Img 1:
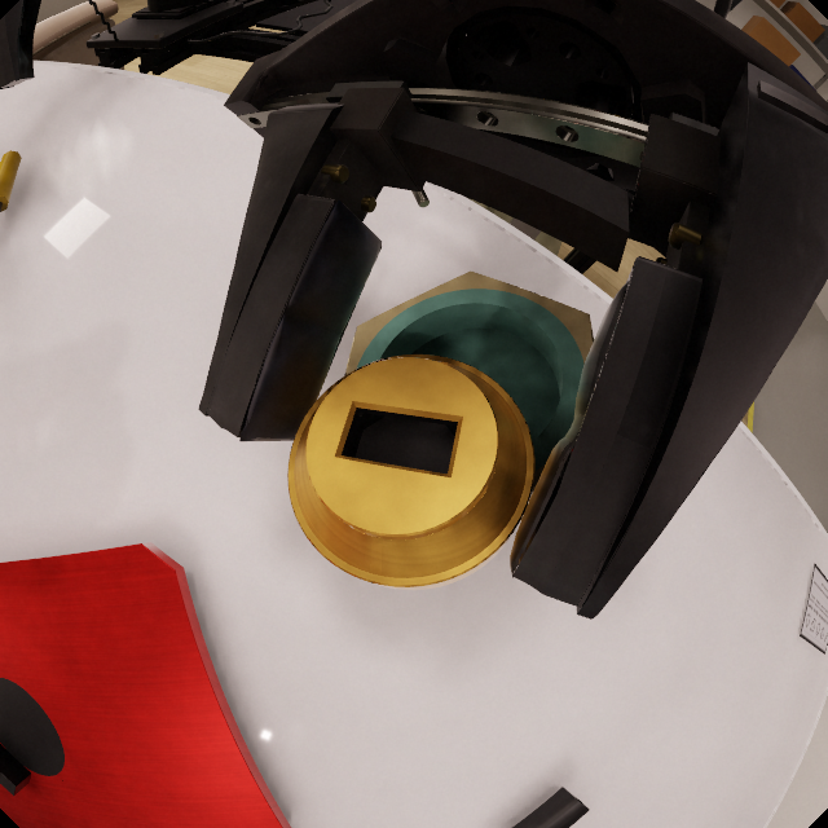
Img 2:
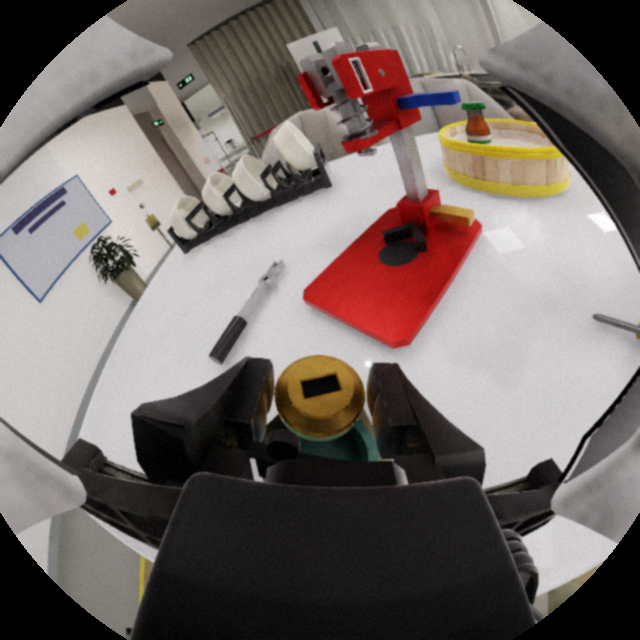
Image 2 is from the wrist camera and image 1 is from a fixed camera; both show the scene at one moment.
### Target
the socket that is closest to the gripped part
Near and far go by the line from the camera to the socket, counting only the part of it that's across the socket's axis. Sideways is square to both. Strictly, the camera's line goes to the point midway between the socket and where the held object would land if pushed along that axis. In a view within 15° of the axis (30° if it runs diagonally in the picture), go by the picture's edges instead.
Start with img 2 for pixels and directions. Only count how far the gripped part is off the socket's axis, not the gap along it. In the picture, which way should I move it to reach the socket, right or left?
right

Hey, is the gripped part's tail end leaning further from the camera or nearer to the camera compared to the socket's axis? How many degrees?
nearer, 6°

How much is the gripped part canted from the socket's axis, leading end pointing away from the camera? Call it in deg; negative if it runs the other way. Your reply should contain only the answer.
6

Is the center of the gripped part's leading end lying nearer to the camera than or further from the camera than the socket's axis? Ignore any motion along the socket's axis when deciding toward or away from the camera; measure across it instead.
further

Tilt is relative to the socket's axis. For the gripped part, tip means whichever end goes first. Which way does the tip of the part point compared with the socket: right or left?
Right
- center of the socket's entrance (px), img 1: (464, 375)
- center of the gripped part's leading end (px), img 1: (413, 475)
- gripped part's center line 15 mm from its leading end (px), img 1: (400, 442)
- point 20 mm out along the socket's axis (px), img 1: (448, 318)
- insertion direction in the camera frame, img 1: [0.25, 0.45, 0.85]
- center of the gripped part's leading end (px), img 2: (319, 400)
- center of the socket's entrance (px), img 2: (323, 455)
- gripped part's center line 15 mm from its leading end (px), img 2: (320, 387)
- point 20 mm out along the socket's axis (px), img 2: (331, 442)
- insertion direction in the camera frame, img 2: [-0.15, 0.70, 0.70]
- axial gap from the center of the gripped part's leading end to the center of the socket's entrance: 6.6 mm
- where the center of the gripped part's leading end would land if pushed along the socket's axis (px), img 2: (317, 405)
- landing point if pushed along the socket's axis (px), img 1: (421, 485)

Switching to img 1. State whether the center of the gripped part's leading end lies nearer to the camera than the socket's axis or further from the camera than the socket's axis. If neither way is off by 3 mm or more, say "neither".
nearer

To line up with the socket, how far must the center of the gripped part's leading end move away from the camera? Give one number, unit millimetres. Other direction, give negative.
20.1
